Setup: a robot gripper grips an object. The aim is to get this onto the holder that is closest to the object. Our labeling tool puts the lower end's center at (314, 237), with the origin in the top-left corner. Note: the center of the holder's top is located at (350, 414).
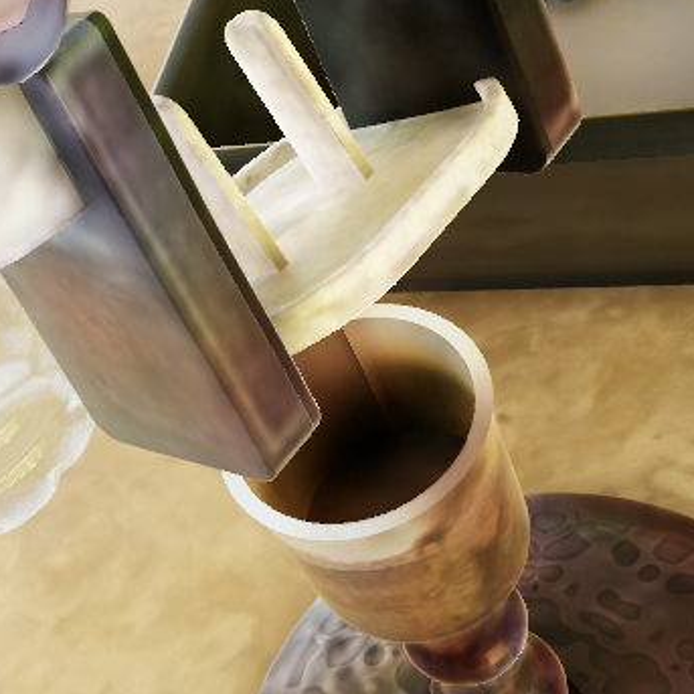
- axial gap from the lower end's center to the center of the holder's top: 28.5 mm
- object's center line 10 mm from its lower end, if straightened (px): (275, 156)
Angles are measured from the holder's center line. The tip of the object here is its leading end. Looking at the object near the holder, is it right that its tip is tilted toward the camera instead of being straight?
Yes
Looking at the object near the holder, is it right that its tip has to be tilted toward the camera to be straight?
No
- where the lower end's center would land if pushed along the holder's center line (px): (405, 425)
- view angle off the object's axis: 70.0 degrees
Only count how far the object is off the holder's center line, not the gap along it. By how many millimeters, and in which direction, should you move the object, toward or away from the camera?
4.4 mm away from the camera
